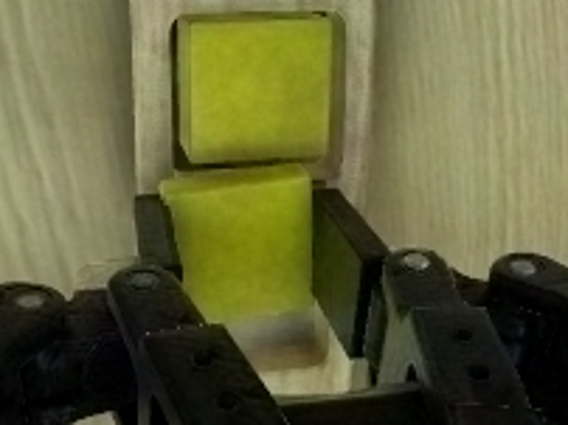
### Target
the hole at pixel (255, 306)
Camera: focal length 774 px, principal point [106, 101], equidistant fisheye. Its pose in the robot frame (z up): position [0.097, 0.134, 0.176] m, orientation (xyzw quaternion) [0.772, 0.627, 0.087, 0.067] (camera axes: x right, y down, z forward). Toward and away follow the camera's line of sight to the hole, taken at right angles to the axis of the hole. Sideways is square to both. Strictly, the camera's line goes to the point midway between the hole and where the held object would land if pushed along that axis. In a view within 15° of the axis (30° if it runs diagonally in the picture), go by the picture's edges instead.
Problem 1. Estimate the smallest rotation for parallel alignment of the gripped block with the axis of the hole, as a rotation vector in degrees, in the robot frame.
[-1, 1, 0]
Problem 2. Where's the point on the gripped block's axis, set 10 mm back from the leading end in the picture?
[242, 253]
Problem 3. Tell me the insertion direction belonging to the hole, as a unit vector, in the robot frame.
[0.00, 0.00, -1.00]
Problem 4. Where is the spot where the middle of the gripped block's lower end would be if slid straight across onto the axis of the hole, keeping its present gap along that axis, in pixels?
[259, 314]
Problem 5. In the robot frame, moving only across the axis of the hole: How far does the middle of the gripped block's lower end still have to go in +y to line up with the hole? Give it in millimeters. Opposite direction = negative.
+3.2
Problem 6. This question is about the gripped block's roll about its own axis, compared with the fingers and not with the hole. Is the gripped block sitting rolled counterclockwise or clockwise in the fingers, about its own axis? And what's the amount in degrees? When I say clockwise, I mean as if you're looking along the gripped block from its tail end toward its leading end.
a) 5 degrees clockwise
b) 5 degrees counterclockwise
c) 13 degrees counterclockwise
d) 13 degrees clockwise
b
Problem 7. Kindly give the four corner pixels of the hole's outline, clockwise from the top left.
[174, 238], [339, 226], [327, 365], [173, 380]
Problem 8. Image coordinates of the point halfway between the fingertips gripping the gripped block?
[234, 230]
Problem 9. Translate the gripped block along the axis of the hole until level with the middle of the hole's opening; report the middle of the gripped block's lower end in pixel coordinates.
[230, 229]
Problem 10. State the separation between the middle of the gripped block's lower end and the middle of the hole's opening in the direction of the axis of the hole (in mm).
4.2
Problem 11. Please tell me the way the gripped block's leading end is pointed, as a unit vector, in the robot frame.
[0.01, 0.02, -1.00]
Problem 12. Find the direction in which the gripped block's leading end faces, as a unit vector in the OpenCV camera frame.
[-0.03, -0.21, 0.98]
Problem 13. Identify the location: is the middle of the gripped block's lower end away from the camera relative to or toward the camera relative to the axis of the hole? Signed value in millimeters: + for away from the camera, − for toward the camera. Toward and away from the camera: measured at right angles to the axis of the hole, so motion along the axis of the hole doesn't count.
-21.5
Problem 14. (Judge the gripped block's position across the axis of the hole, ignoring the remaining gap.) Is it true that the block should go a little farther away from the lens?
Yes
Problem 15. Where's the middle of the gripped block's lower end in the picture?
[234, 236]
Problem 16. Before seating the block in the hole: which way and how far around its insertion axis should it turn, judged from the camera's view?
clockwise 5°
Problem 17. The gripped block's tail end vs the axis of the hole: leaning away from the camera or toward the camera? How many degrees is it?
1 degree toward
